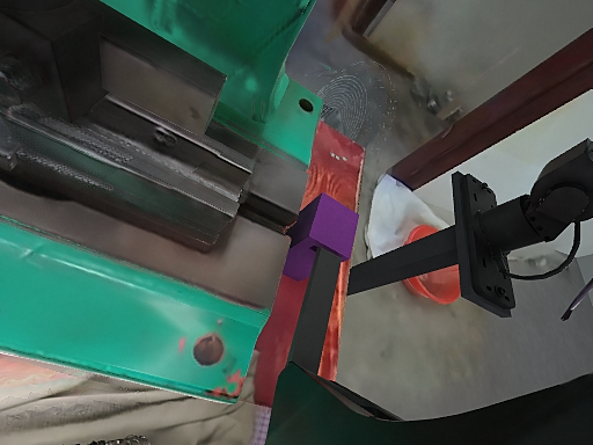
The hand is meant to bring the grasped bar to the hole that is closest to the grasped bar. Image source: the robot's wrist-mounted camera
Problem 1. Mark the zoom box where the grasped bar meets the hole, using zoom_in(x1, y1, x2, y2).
zoom_in(260, 200, 400, 340)
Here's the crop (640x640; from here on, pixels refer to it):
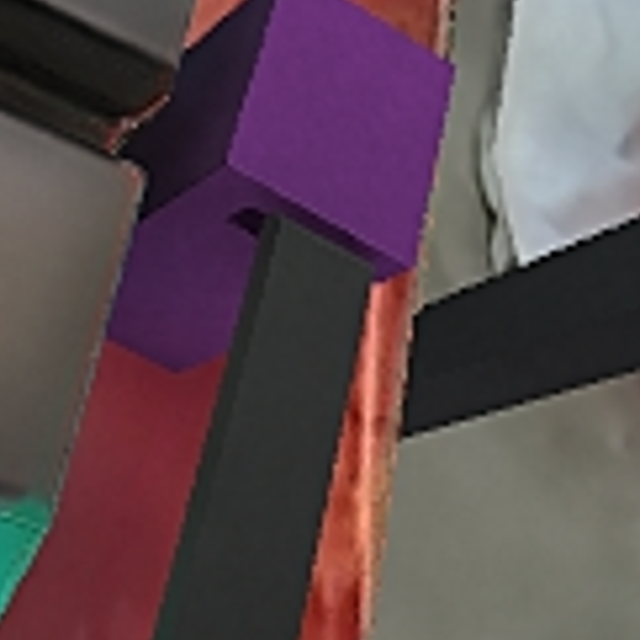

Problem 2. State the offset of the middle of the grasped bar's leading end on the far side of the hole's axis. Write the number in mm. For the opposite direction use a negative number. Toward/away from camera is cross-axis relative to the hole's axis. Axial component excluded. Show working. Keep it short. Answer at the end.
Leading end at (322, 240), hole at (291, 242)
Gap along the axis ≈ 2.4 mm
Pushed straight in, it lands at (325, 225)
Its miss has a component of 25.7 px to the near side
Scale that way ≈ 3.43 px/mm
Offset = 25.7 / 3.43 = 7.5 mm
Final answer: -7.5
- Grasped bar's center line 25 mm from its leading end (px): (282, 407)
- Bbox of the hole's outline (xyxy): [224, 207, 352, 277]
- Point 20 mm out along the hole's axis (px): (257, 368)
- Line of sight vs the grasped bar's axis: 60 degrees
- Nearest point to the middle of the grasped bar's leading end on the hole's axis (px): (287, 257)
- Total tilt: 1 degree
